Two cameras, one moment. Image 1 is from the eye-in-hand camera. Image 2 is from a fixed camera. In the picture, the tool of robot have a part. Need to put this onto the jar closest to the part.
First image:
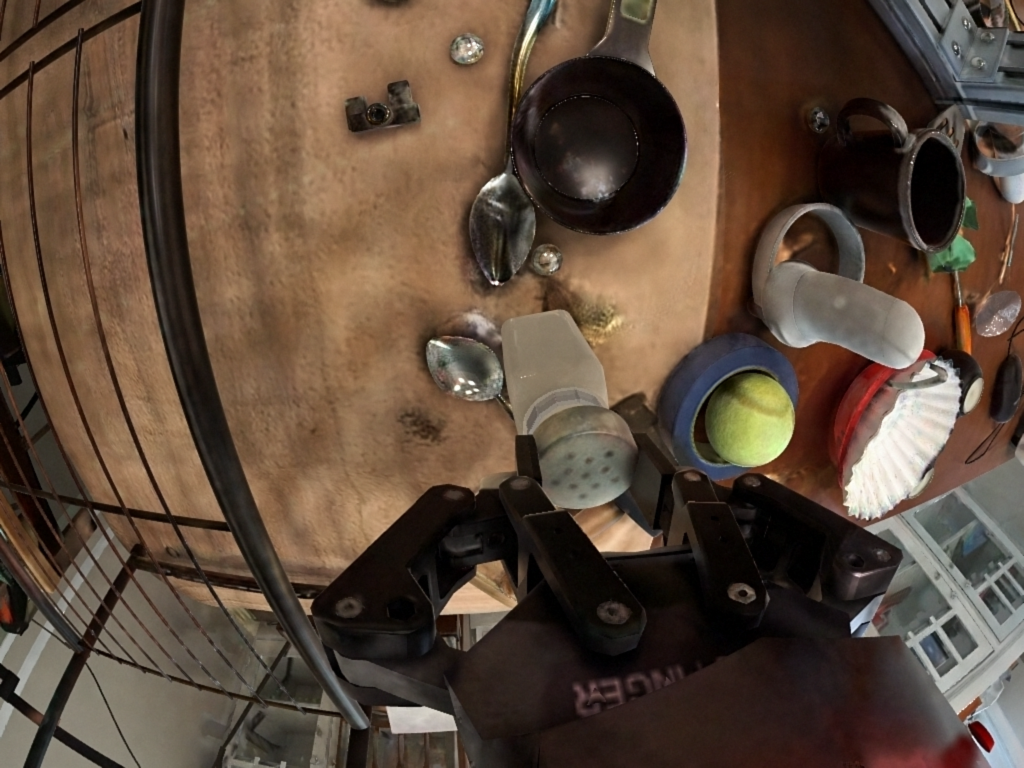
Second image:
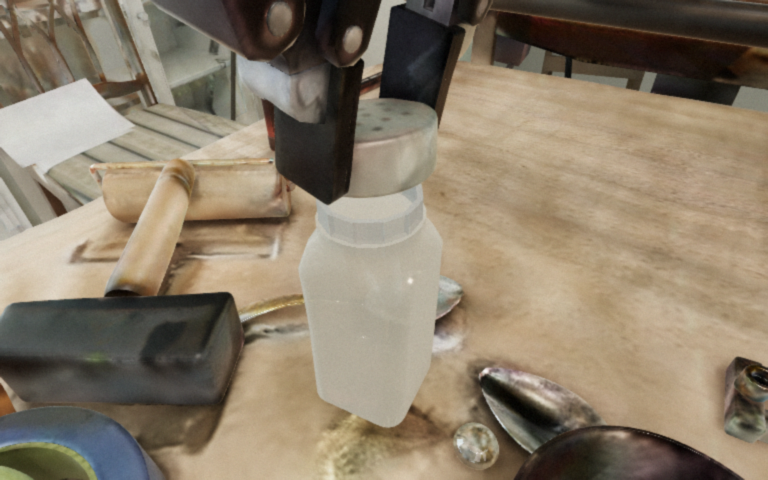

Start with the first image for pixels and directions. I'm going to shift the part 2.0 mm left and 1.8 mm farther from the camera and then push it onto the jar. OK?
No. Swing the part's tail end 3° right and 4° closer to the camera, pivoting on its leading end. Then make that move, and guide it straight on.
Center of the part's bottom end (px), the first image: (579, 446)
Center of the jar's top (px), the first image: (570, 437)
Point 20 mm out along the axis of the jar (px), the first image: (580, 466)
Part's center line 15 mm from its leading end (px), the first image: (586, 472)
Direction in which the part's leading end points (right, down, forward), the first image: [-0.05, -0.53, 0.85]
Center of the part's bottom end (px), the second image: (371, 167)
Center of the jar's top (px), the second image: (369, 191)
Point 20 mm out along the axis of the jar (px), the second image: (367, 134)
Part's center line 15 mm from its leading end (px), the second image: (367, 119)
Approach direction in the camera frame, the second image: [0.02, 0.78, 0.62]
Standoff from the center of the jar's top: 10.3 mm
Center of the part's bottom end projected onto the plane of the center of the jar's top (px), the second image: (373, 195)
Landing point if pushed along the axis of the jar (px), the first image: (574, 432)
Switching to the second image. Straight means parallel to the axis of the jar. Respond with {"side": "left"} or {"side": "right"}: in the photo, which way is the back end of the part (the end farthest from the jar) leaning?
{"side": "left"}
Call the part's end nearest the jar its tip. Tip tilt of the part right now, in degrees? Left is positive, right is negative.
-3°
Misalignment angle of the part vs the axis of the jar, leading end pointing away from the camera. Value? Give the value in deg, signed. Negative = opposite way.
-4
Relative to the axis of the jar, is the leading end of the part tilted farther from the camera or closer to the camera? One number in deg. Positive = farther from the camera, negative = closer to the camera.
-4
